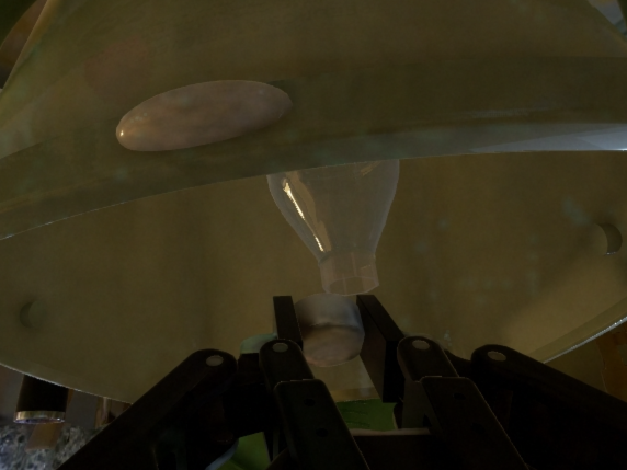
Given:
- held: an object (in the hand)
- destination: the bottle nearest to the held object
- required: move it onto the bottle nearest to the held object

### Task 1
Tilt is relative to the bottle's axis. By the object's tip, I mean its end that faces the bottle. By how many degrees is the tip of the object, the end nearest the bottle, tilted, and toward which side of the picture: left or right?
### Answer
3° to the left

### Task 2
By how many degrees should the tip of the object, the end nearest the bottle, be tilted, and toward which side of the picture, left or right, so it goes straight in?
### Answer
3° to the right

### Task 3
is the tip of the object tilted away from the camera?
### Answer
yes

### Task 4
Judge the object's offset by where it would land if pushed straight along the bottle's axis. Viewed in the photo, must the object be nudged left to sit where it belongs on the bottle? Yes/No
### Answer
No

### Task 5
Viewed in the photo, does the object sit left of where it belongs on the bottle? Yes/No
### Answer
Yes

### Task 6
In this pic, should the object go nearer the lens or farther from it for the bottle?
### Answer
Farther
